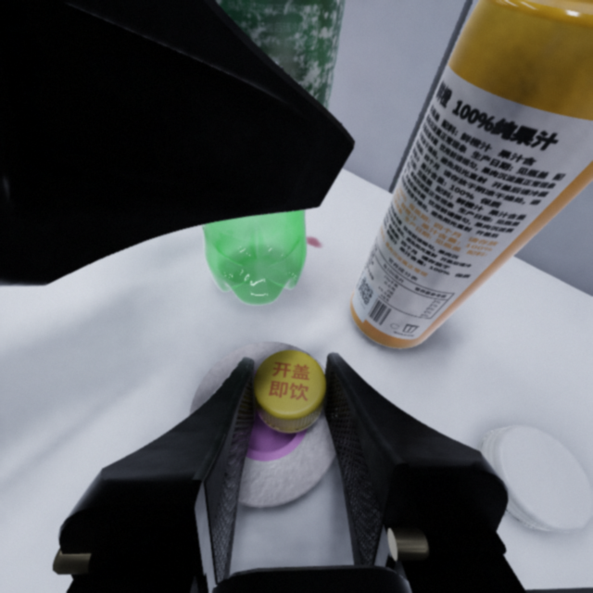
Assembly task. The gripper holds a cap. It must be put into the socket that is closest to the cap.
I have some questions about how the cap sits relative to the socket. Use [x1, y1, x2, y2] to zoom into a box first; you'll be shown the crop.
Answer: [200, 320, 390, 510]
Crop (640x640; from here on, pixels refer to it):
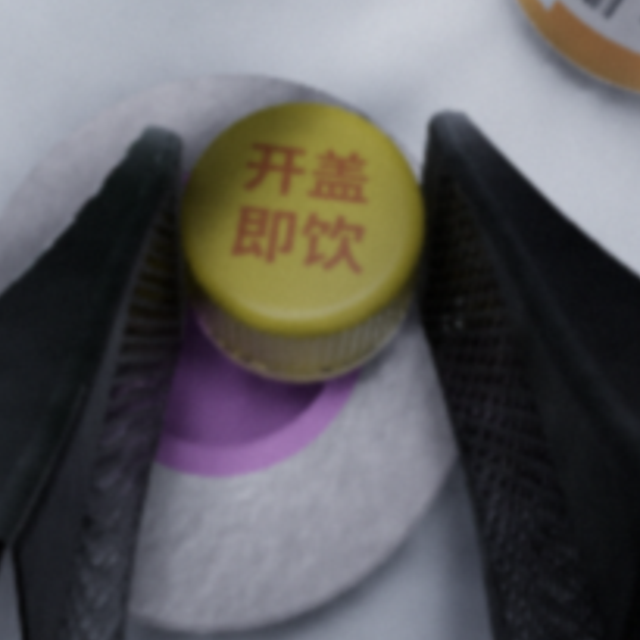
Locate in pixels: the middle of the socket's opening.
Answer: (226, 306)
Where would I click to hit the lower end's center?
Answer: (300, 259)
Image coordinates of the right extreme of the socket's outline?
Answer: (347, 308)
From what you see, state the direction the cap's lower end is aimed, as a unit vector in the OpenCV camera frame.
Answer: [-0.04, 0.67, 0.74]
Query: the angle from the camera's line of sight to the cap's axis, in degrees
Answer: 22°
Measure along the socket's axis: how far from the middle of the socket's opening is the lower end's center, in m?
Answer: Can't tell exactly when looking along the axis: probably 0.0000 to 0.0090 m. A side view would help.
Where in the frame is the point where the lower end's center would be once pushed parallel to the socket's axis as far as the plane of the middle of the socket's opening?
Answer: (299, 268)
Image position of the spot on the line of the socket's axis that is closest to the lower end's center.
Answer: (226, 298)
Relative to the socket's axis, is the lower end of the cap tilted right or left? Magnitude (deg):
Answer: right, 2°
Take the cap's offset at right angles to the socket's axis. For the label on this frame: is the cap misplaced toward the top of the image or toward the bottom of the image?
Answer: Top
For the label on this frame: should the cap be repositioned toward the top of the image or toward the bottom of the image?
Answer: Bottom
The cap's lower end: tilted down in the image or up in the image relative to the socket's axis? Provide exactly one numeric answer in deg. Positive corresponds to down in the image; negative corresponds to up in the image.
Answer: +7
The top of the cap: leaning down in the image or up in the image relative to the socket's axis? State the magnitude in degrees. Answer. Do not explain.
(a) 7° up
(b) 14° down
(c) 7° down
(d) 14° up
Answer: a
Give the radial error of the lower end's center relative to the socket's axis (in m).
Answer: 0.0109 m
